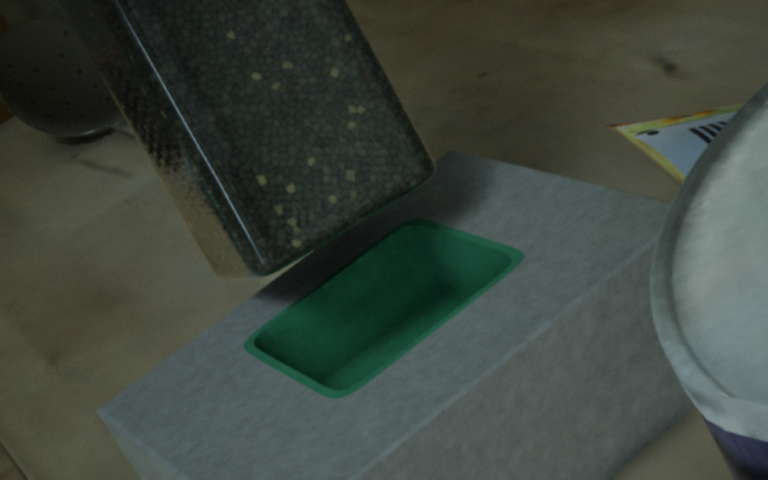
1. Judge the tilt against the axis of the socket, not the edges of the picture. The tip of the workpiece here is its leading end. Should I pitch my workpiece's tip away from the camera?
Yes.
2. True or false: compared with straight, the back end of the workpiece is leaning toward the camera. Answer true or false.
false
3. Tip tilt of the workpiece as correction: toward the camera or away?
As correction, the tip should be tilted 16° away from the camera.
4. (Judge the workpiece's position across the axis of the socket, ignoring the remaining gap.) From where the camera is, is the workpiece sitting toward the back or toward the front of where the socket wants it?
back
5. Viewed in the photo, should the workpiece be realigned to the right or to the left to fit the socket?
Right
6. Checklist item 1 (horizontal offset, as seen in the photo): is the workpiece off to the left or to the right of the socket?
Left
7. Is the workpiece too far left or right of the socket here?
left
